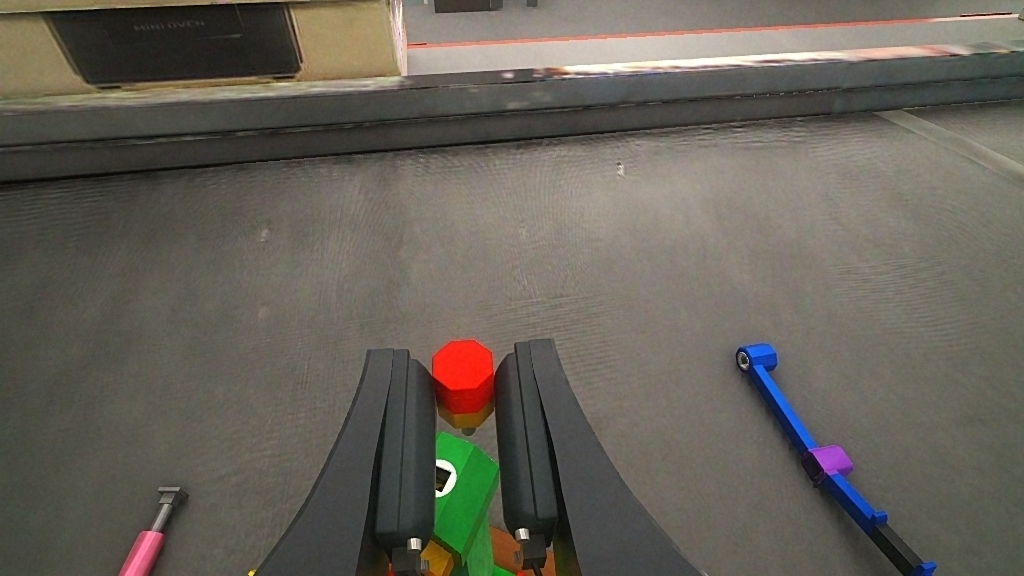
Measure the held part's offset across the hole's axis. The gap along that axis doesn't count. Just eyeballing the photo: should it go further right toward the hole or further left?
It should go further left.

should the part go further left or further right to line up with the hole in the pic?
further left

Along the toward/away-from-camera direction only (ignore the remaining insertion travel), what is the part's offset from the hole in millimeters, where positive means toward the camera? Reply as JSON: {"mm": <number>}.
{"mm": -3.6}

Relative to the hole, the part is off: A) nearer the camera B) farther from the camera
B

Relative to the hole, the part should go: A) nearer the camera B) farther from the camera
A
